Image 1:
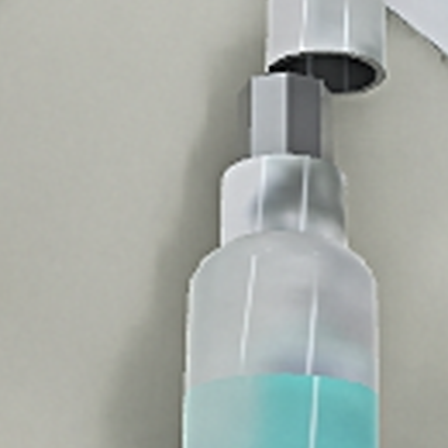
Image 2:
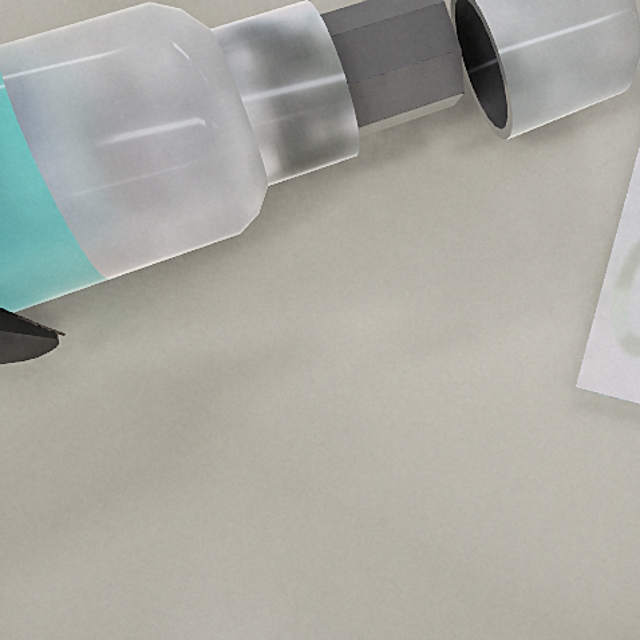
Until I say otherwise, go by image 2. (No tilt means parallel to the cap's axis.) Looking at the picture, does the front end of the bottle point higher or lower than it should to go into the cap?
lower
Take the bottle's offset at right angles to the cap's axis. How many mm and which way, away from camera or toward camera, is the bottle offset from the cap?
8 mm away from the camera.
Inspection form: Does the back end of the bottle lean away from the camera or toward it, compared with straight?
The back end leans 6° toward the camera.
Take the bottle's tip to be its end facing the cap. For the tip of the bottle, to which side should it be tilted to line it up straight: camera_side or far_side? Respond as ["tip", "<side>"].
["tip", "camera_side"]
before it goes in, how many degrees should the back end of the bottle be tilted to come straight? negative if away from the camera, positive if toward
-6°
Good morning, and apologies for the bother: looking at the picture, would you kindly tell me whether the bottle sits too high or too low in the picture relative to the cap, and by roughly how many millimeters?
Too high, by 5 mm
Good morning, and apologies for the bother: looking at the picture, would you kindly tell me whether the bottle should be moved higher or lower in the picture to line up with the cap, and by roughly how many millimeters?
Lower, by 5 mm
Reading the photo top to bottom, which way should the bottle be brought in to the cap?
Toward the bottom
